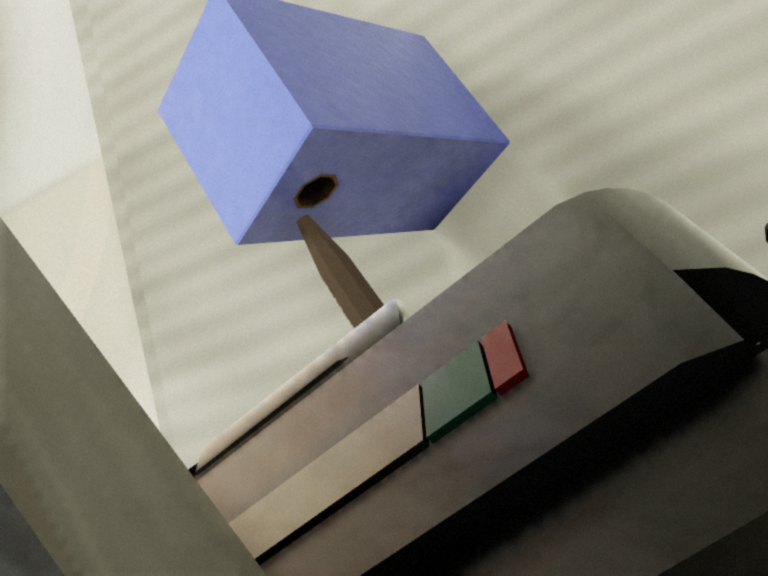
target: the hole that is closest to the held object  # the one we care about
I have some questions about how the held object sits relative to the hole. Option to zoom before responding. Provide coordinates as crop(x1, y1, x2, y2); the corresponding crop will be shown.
crop(200, 150, 390, 340)
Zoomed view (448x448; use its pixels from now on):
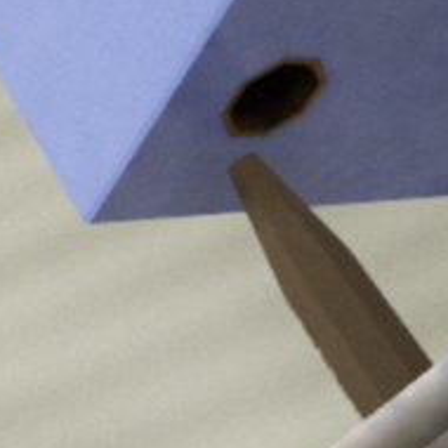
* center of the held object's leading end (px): (240, 161)
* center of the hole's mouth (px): (274, 98)
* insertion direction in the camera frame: [-0.52, -0.78, 0.35]
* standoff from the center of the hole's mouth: 3 mm
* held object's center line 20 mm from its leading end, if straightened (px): (360, 349)
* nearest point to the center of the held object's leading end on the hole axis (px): (291, 124)
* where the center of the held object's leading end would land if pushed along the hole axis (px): (223, 134)

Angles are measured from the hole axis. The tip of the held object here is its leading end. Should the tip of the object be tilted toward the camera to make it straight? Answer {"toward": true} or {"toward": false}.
{"toward": false}

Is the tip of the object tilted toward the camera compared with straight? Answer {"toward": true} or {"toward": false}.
{"toward": true}

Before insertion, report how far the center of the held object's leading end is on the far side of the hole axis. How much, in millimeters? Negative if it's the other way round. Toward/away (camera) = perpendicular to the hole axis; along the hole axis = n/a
1

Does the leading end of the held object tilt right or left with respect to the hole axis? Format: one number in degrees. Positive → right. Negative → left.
-1.4
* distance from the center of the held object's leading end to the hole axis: 5 mm
